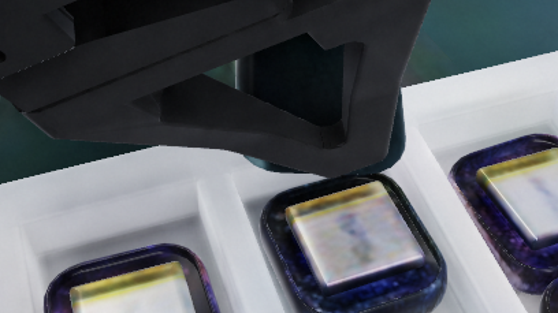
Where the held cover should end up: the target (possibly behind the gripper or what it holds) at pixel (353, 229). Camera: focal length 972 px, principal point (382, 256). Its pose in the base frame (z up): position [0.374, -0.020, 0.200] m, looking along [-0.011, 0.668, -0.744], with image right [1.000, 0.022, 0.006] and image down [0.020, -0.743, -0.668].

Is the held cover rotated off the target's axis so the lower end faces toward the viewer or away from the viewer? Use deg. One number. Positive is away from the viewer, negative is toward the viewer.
+12
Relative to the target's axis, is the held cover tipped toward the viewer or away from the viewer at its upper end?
Toward
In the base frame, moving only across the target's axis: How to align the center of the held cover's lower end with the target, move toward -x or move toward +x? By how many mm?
+x, 7.9 mm
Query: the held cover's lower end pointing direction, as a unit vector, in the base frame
[-0.12, 0.20, -0.97]
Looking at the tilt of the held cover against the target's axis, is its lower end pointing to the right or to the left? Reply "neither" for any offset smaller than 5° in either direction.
Left
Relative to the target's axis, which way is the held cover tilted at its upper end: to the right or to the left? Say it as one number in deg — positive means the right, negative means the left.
+6
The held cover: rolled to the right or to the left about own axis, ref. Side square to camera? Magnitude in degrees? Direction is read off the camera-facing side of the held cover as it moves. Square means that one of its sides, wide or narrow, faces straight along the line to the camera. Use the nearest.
Right, 7°
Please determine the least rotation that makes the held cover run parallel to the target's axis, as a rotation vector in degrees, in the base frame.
[-12, -7, 0]
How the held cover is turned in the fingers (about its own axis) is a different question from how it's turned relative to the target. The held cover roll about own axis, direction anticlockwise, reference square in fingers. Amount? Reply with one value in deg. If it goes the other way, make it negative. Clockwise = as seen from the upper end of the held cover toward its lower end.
-8
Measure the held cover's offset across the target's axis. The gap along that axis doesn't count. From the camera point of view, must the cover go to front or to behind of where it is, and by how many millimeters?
To front, 13.5 mm
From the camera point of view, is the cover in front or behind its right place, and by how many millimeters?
Behind, 13.5 mm
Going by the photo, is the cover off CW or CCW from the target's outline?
It's off 18° CW.
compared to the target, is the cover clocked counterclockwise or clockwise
clockwise
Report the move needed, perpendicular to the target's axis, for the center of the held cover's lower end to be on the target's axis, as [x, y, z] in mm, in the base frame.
[7.9, -12.9, 0.0]
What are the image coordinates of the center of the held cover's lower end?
(319, 92)
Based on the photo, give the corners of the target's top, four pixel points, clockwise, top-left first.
(283, 205), (380, 177), (427, 253), (323, 286)
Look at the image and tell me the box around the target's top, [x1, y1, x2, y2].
[283, 177, 427, 286]
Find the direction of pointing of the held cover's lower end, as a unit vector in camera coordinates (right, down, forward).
[-0.12, 0.50, 0.86]
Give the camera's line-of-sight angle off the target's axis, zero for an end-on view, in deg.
44°
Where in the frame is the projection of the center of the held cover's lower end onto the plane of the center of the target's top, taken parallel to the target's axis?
(325, 192)
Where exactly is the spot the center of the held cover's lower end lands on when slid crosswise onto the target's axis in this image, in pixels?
(351, 129)
